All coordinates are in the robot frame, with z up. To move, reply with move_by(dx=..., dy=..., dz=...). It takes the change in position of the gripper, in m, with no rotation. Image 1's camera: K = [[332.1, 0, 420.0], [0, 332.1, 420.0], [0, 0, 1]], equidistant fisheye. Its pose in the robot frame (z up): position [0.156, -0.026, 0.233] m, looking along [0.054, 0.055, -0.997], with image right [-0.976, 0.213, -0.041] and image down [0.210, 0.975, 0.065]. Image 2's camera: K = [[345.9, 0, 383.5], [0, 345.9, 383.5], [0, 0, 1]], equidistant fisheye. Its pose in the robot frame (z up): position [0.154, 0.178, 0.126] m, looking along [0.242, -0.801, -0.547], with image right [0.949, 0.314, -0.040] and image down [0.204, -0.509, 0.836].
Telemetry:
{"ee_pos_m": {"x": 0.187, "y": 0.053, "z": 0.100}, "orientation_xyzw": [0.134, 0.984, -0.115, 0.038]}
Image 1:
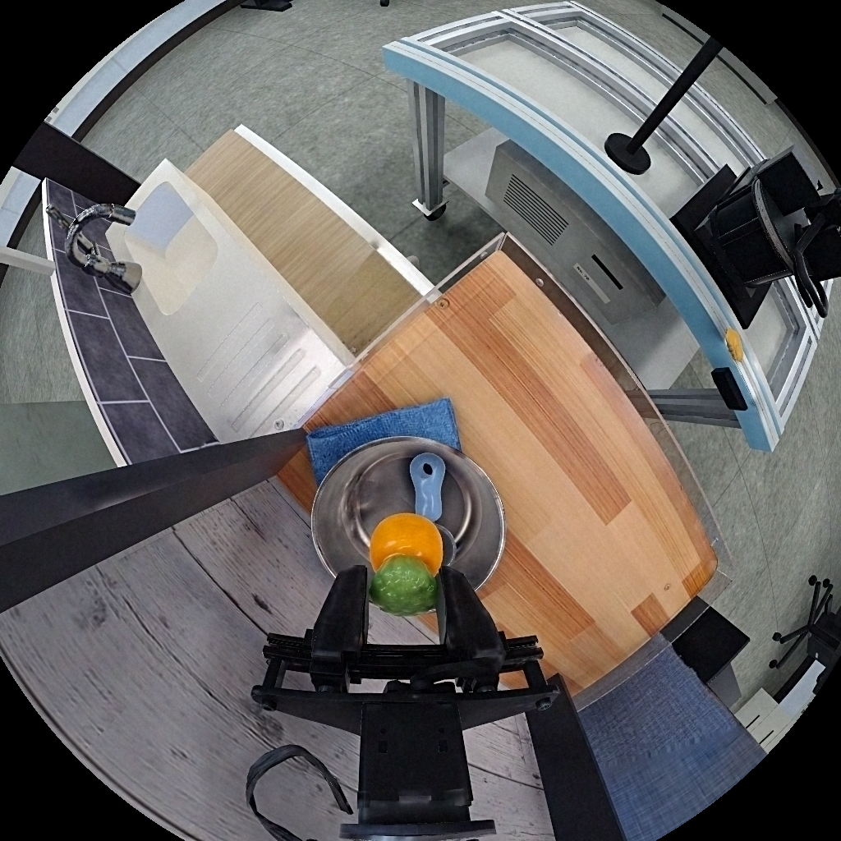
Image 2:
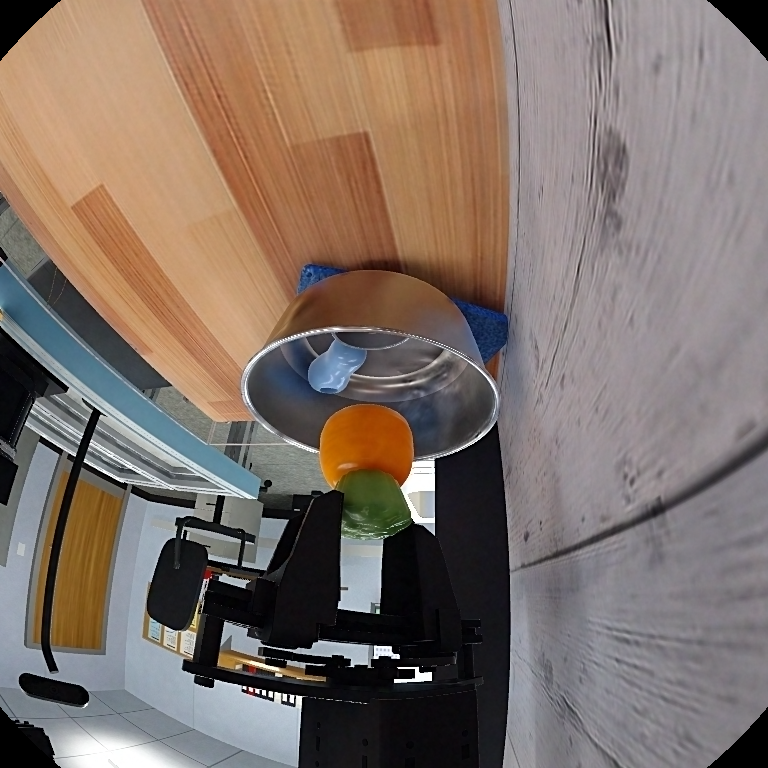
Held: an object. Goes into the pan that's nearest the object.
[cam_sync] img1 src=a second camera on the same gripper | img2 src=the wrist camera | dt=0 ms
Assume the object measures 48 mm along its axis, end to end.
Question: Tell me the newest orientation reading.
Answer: [0.134, 0.984, -0.115, 0.038]
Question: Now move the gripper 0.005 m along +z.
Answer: move_by(dx=0.000, dy=0.000, dz=0.005)
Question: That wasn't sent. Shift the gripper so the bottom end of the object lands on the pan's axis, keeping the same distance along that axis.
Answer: move_by(dx=0.000, dy=0.001, dz=0.000)
